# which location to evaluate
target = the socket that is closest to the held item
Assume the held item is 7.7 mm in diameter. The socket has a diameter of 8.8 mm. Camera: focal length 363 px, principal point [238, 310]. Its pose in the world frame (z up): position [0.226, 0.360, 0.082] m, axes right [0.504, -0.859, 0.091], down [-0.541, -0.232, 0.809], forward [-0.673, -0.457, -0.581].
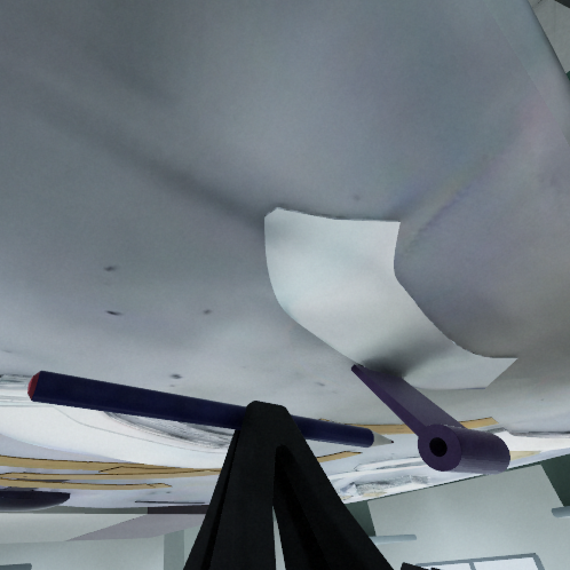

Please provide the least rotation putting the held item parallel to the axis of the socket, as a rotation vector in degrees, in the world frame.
[1, 0, 1]

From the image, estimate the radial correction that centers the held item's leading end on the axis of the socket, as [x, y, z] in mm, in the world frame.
[-2.1, 0.1, -1.0]

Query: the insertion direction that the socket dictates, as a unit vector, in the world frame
[-0.03, -1.00, 0.00]

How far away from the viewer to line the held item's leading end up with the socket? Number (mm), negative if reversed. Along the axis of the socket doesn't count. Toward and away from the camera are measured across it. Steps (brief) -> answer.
Leading end at [393, 442], socket at [438, 447]
Gap along the axis ≈ 36.5 mm
Pushed straight in, it lands at [442, 447]
Its miss has a component of 4.7 px toward the viewer
Scale that way ≈ 2.07 px/mm
Offset = 4.7 / 2.07 = 2.3 mm
Final answer: 2.3

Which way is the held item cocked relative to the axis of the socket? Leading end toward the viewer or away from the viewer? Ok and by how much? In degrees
Away, 1°

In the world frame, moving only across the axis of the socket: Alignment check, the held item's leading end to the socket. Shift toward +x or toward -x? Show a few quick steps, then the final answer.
Move toward the bottom of the picture ≈ -0.1 mm, along [-0.37, 0.01, 0.93]
Move away from the viewer ≈ 2.3 mm, along [-0.93, 0.03, -0.37]
x: -0.1 × -0.37 + 2.3 × -0.93 = -2.1 mm
Final answer: -x

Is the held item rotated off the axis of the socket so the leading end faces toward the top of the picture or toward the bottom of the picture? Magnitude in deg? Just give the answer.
Down, 1°

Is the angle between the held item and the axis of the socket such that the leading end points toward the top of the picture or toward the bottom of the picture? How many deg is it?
Down, 1°

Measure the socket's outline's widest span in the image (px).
20 px

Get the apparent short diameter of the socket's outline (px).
17 px

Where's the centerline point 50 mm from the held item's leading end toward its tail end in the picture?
[306, 428]

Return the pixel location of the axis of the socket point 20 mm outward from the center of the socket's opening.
[412, 444]

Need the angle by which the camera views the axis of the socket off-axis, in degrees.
31°

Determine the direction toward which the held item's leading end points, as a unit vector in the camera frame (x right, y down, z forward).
[0.84, 0.27, 0.48]

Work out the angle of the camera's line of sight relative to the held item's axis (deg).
35°

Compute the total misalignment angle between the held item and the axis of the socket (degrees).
2°
